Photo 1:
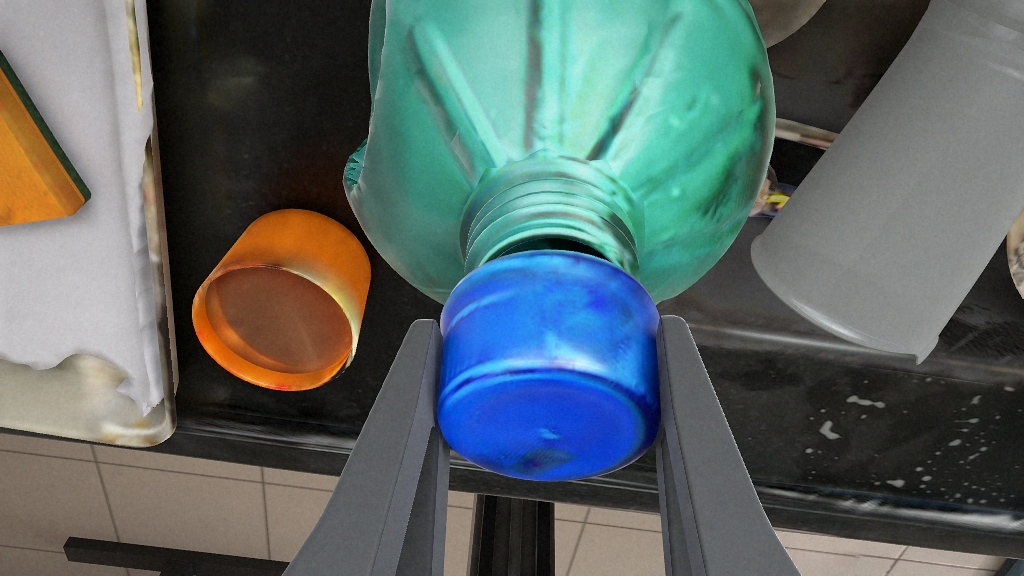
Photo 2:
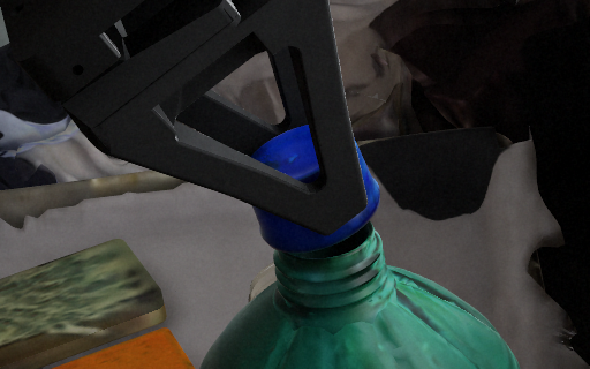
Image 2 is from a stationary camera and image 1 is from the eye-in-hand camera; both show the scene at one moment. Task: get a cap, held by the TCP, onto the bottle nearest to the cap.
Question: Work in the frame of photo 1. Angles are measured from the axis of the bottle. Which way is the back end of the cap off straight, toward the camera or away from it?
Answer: Away from the camera, by 12°.
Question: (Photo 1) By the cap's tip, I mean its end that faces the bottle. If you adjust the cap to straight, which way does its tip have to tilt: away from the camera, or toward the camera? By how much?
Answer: Away from the camera, 12 degrees
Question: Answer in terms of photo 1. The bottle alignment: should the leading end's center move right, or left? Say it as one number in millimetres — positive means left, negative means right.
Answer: -0.4
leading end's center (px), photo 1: [549, 323]
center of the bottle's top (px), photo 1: [551, 300]
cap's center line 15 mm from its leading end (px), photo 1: [548, 402]
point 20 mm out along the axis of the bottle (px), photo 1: [552, 383]
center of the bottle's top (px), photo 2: [325, 233]
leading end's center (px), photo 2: [321, 214]
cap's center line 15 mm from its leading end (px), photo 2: [302, 170]
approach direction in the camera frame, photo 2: [0.14, 0.86, 0.49]
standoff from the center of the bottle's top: 6.0 mm
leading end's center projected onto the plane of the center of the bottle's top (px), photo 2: [324, 233]
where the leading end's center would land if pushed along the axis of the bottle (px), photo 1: [549, 300]
